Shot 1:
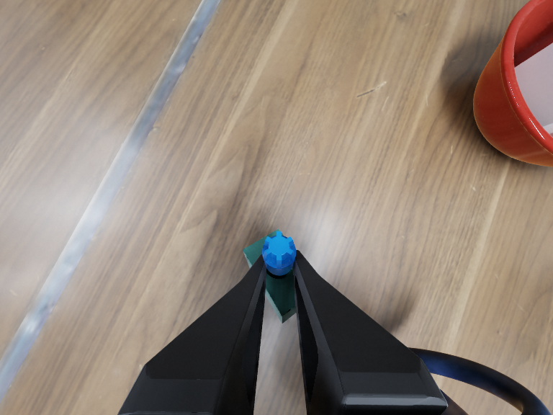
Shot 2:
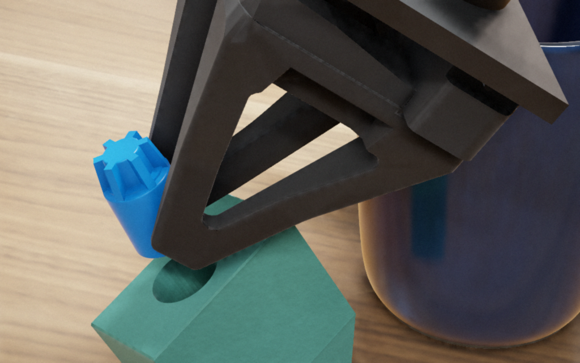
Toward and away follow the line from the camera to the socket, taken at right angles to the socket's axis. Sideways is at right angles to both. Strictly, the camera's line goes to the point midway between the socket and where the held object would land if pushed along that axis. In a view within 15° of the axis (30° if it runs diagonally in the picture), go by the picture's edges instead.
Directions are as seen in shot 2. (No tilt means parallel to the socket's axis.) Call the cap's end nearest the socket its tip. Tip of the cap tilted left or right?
Left
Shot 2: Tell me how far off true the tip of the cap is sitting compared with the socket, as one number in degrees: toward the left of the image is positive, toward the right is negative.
7°
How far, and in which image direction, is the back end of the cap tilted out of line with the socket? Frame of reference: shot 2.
7° to the right
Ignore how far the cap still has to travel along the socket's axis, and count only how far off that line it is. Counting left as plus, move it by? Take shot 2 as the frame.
2.6 mm
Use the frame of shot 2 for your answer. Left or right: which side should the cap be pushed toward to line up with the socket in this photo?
left
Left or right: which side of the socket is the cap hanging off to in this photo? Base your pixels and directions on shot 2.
right
